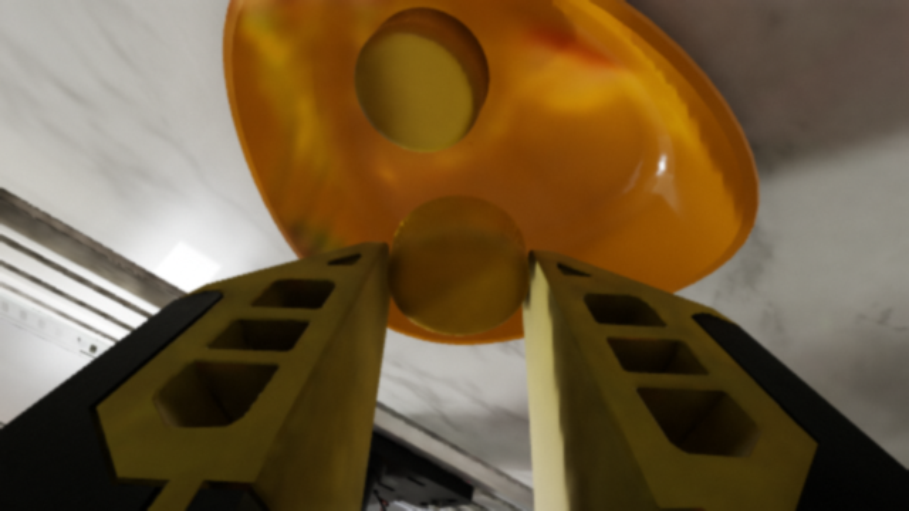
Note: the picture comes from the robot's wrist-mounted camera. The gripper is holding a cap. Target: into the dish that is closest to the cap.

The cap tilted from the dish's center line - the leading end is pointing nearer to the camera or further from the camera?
further
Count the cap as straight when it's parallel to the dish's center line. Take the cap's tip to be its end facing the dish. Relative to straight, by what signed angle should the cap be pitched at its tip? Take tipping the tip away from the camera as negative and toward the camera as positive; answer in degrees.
+13°
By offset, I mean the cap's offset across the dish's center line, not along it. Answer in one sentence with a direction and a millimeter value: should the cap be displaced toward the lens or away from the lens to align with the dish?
It should be displaced 8.1 mm toward the lens.
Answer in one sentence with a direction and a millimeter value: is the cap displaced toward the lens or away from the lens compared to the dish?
It is displaced 8.1 mm away from the lens.
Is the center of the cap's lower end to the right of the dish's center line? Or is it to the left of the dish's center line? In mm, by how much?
right, 2.3 mm
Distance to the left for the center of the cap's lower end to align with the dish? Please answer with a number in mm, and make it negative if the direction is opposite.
2.3
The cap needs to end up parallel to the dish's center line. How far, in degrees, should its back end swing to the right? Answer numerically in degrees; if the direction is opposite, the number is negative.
-8
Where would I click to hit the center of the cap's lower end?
(458, 254)
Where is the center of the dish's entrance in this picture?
(462, 209)
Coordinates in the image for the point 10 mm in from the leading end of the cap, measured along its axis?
(458, 281)
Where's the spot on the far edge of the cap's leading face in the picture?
(445, 303)
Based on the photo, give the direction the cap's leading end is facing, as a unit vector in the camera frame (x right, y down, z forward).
[0.03, -0.57, 0.82]
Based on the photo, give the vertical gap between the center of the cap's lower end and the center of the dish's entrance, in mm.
6.0 mm
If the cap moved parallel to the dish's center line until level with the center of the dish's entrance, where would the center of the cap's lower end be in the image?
(464, 237)
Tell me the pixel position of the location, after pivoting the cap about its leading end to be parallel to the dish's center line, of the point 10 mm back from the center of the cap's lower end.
(449, 287)
